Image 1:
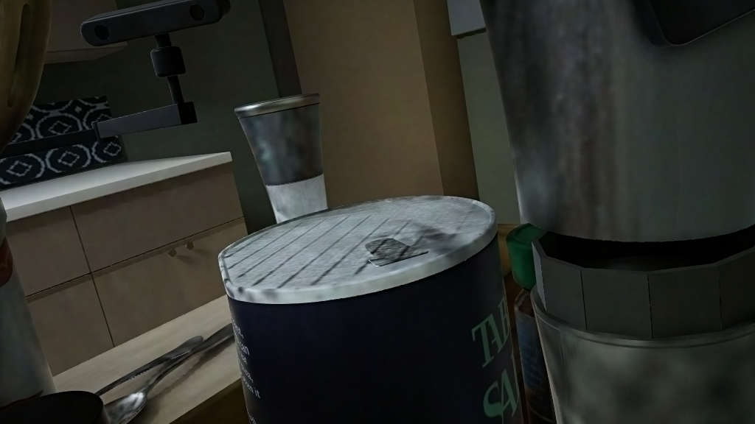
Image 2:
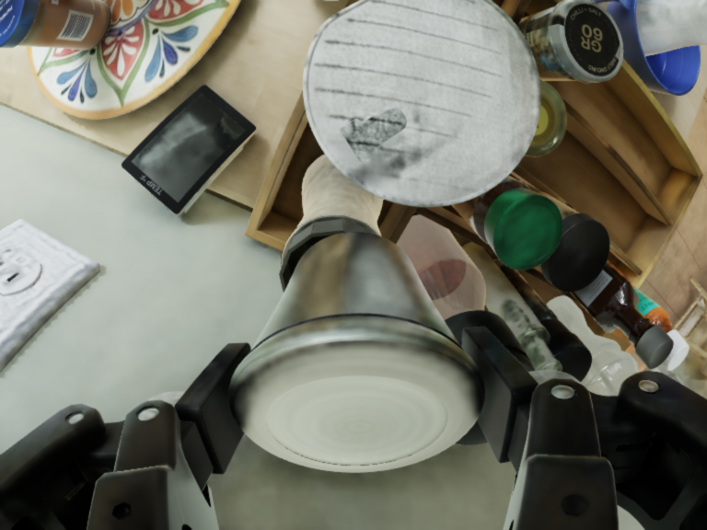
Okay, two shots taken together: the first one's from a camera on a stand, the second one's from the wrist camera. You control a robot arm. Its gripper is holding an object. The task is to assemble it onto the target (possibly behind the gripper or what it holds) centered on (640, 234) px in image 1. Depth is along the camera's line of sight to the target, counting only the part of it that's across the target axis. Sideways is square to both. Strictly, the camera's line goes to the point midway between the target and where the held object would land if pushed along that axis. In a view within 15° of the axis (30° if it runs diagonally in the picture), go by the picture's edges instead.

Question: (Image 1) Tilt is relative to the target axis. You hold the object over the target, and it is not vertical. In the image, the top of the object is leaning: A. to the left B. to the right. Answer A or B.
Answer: B
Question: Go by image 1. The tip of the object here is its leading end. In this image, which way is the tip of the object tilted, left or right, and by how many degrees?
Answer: Left, 4 degrees
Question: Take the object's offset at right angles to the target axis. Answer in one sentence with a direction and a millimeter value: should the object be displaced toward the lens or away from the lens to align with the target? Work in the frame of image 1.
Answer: It should be displaced 8 mm toward the lens.
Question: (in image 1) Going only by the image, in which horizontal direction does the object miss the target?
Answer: Leftward
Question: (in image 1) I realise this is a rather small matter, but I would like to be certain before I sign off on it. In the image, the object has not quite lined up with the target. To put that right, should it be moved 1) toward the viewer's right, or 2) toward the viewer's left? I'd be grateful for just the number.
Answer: 1
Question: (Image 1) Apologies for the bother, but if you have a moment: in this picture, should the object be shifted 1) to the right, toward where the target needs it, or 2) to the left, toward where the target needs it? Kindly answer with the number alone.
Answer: 1
